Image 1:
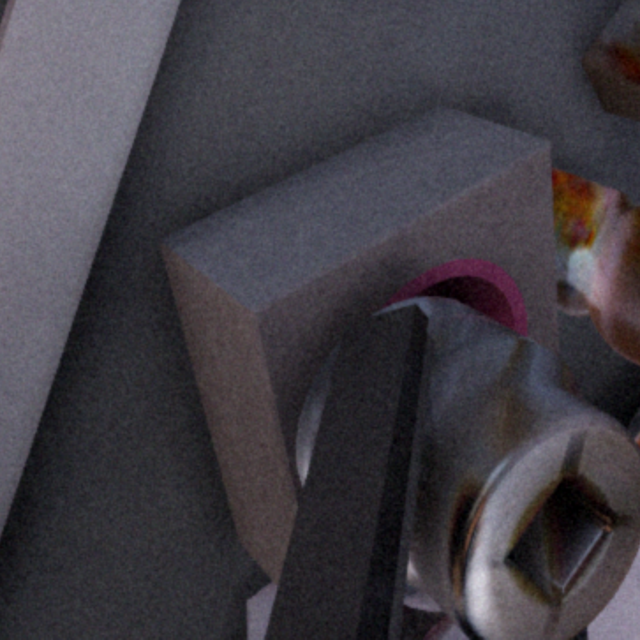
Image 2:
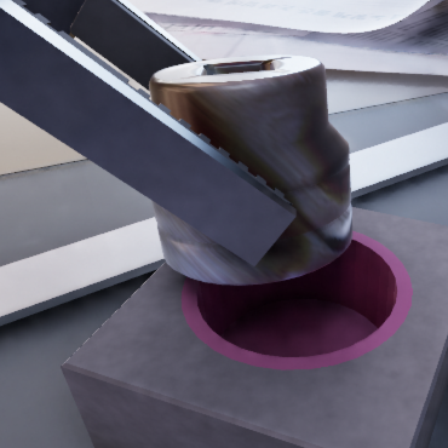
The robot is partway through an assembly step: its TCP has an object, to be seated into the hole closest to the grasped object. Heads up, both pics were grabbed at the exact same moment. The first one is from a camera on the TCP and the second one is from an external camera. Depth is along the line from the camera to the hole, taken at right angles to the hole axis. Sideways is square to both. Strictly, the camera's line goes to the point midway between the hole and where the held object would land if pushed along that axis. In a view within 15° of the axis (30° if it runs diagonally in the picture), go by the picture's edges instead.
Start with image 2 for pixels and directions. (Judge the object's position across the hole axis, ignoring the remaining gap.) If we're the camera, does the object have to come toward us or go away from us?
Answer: toward us
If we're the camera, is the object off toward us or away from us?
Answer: away from us
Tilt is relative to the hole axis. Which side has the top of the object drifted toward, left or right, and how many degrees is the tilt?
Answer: Left, 2°
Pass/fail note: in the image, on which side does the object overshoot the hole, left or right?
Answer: Left
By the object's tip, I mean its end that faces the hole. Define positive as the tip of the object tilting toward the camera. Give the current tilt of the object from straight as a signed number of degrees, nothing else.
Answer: 11
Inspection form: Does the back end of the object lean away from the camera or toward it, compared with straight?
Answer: The back end leans 11° away from the camera.
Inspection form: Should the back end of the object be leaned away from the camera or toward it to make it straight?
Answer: The back end should be leaned 11° toward the camera.
